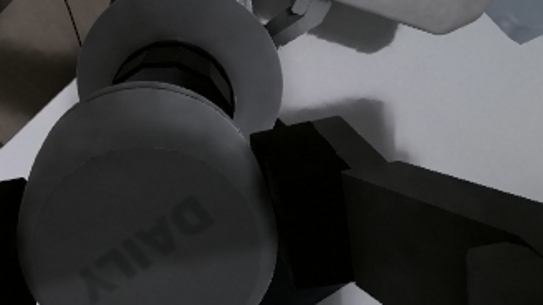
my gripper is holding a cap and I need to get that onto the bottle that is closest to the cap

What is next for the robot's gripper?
Tilt the cap's tail end 8° left and 4° farther from the camera, pivoting on its leading end. Move the cap 1 mm right and 3 mm farther from the camera. Then guide it straight on.
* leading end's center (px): [144, 186]
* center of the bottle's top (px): [164, 125]
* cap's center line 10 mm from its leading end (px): [145, 218]
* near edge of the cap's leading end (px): [170, 82]
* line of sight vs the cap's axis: 29°
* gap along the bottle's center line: 34 mm
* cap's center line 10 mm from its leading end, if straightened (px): [135, 220]
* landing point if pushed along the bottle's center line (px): [164, 113]
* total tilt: 9°
